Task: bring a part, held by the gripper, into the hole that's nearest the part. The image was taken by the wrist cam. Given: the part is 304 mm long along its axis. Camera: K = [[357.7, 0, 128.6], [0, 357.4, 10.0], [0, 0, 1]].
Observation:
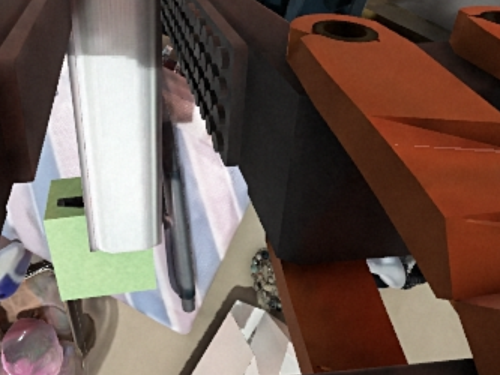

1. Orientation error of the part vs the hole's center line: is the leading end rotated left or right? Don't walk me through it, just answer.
Left
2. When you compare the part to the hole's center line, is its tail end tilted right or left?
Right
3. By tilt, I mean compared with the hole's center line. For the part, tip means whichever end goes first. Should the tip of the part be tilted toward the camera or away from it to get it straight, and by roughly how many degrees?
Toward the camera, 4°
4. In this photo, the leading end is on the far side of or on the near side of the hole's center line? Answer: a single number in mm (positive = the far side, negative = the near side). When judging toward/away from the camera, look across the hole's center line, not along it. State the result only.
-31
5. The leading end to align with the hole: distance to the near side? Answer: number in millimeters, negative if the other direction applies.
-31
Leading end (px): x=126, y=248
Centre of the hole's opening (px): x=96, y=200
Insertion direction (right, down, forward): [0.09, 0.94, 0.34]
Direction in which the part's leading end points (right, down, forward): [0.03, 0.92, 0.40]
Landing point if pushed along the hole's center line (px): x=126, y=253
